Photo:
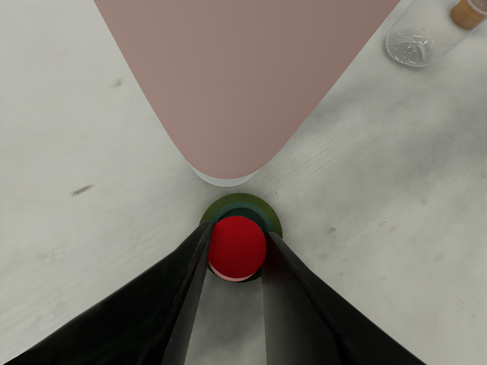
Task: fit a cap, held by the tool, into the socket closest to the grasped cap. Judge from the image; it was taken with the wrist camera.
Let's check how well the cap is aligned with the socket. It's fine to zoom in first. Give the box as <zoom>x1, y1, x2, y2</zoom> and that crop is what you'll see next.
<zoom>170, 170, 330, 330</zoom>
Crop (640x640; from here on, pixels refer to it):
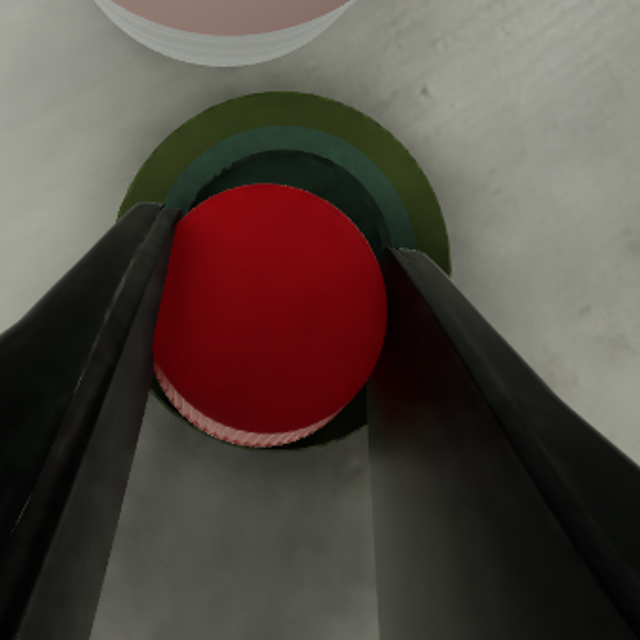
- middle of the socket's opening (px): [284, 260]
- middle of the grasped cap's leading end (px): [261, 317]
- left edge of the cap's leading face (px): [146, 318]
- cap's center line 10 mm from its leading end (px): [268, 296]
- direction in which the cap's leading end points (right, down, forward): [-0.13, 0.57, 0.81]
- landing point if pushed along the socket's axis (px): [257, 309]
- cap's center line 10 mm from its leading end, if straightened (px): [266, 327]

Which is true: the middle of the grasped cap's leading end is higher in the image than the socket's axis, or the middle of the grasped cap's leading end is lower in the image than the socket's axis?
lower

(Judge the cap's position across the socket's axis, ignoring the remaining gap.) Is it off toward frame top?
No

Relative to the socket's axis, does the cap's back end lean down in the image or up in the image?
up

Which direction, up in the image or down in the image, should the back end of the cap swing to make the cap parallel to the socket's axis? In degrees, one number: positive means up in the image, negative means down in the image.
-21
